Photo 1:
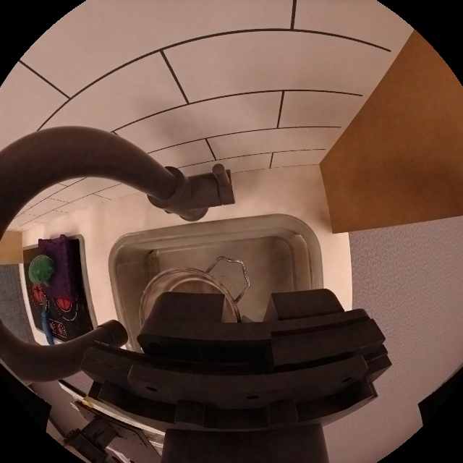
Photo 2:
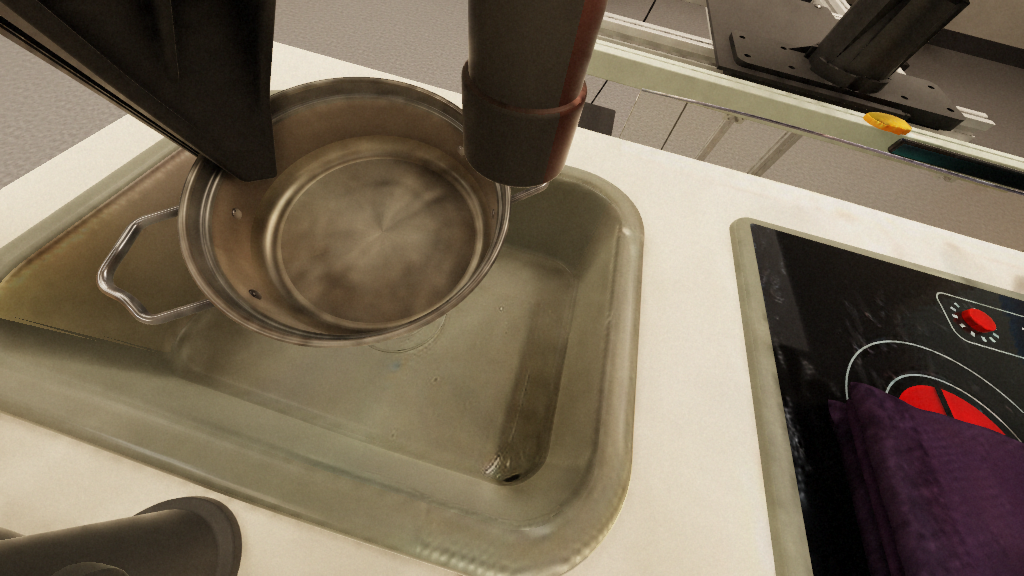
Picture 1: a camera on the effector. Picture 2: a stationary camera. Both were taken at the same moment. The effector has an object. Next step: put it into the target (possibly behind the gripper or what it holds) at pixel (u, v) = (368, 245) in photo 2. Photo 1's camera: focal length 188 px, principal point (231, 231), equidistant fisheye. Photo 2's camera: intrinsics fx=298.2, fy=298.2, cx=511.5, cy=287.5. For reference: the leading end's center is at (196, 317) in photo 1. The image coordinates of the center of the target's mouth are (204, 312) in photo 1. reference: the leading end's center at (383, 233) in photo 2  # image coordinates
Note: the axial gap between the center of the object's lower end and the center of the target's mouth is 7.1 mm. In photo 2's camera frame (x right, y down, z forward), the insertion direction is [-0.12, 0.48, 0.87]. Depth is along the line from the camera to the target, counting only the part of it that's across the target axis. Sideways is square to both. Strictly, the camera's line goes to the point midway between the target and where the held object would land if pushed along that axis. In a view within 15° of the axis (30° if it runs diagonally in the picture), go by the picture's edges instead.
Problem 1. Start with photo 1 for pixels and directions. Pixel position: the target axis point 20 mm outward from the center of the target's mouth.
(199, 319)

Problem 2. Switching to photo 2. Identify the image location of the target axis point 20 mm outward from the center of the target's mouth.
(352, 213)

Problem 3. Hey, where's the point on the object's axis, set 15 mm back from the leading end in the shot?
(372, 214)

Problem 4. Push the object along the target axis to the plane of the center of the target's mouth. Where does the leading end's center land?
(387, 244)

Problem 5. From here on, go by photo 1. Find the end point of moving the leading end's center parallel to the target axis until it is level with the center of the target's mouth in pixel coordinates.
(198, 315)

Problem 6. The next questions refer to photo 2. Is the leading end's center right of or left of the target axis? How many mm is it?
7.6 mm right

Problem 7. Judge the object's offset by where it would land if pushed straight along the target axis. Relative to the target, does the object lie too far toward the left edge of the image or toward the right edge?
It lies too far toward the right edge.

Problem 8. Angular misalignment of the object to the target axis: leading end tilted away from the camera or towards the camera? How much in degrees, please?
9 deg away

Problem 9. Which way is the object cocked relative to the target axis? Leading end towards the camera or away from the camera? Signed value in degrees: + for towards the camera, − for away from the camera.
-9

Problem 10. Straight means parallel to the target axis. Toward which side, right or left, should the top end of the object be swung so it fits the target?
right

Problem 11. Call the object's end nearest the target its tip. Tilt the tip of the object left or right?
Left
